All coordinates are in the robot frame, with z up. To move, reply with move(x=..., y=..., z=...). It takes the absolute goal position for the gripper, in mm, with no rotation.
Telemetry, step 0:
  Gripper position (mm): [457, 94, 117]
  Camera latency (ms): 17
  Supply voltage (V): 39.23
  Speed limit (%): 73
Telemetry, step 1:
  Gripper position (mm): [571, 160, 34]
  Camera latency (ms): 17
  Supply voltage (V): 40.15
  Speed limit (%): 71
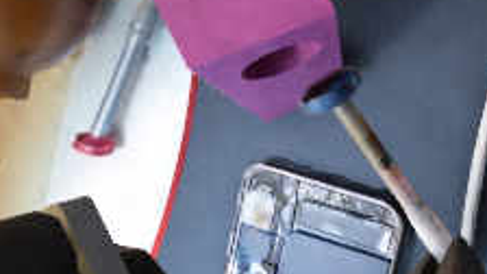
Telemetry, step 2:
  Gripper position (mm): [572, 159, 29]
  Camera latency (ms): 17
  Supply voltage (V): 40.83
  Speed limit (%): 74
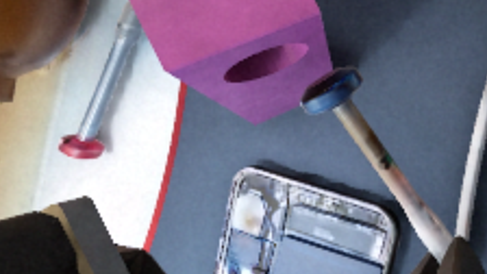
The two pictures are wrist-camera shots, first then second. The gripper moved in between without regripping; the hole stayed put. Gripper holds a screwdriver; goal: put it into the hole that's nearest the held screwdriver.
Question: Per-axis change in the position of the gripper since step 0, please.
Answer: [115, 65, -88]
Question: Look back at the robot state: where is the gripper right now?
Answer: [572, 159, 29]
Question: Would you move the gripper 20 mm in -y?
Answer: move(x=572, y=139, z=29)
